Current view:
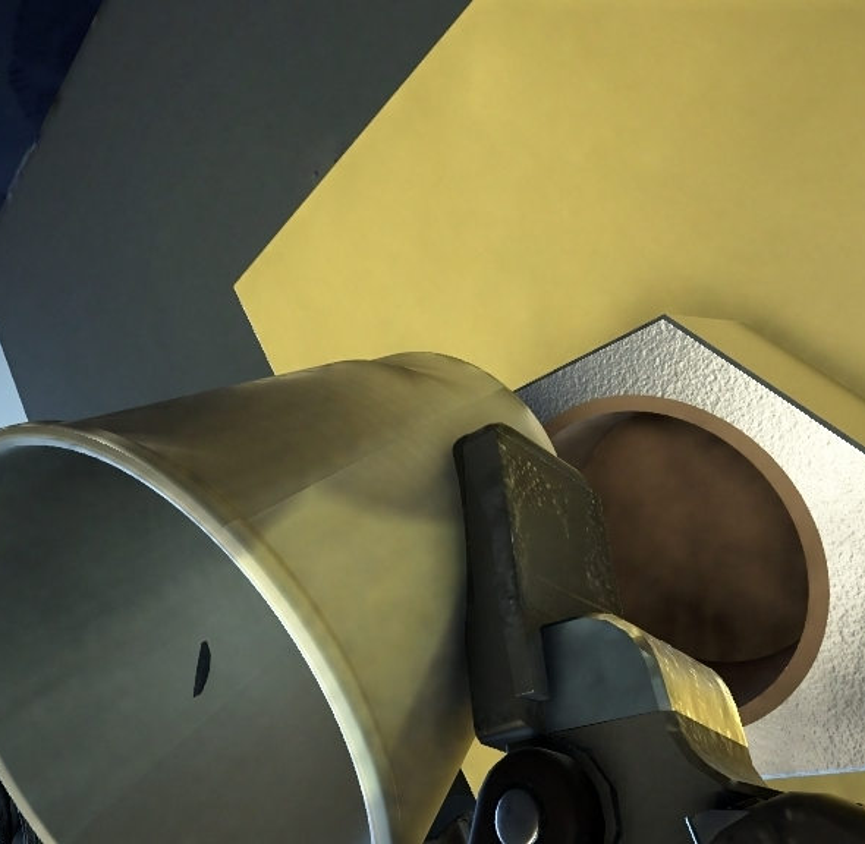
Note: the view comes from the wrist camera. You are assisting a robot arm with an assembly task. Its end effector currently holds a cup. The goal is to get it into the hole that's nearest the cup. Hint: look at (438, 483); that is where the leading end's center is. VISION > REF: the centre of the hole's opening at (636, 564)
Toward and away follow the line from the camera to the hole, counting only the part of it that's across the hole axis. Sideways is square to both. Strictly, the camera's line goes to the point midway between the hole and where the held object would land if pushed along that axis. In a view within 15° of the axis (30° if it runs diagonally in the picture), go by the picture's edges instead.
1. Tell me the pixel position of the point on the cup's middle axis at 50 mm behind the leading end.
(257, 625)
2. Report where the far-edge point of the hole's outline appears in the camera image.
(513, 603)
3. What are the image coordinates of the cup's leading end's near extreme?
(551, 429)
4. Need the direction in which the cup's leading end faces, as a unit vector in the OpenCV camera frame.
[0.52, -0.29, 0.81]
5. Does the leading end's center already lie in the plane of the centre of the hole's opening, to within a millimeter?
No
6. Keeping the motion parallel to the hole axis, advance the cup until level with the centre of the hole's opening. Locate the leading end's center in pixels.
(535, 460)
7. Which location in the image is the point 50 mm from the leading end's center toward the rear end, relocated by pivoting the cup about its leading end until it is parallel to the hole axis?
(211, 536)
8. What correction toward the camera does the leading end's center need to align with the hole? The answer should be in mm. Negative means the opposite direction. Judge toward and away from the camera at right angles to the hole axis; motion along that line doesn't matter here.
11.9
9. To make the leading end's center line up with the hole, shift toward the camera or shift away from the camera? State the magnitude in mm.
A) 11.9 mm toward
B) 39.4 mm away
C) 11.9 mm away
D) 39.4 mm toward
A
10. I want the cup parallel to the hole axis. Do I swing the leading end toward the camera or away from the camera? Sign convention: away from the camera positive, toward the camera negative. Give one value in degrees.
-1
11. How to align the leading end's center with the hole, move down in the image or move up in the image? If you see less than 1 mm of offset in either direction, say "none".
Down
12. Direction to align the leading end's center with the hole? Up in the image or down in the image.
Down
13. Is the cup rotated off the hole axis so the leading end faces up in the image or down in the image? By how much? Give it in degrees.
Up, 14°
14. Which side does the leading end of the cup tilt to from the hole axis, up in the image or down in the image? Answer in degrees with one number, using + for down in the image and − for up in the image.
-14
